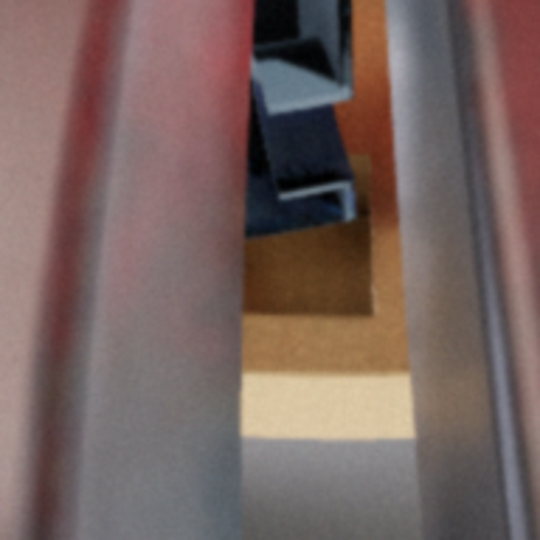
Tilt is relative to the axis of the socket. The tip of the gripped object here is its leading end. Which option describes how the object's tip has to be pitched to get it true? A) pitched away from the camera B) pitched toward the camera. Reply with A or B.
B
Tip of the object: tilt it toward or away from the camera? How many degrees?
Toward, 4°
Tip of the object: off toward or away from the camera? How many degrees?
Away, 4°
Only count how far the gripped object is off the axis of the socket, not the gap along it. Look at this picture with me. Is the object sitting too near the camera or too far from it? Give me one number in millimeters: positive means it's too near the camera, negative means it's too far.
-6.8 mm
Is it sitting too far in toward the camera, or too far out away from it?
Too far out away from it
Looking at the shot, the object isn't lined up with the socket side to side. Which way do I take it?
Right
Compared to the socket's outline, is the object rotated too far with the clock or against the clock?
against
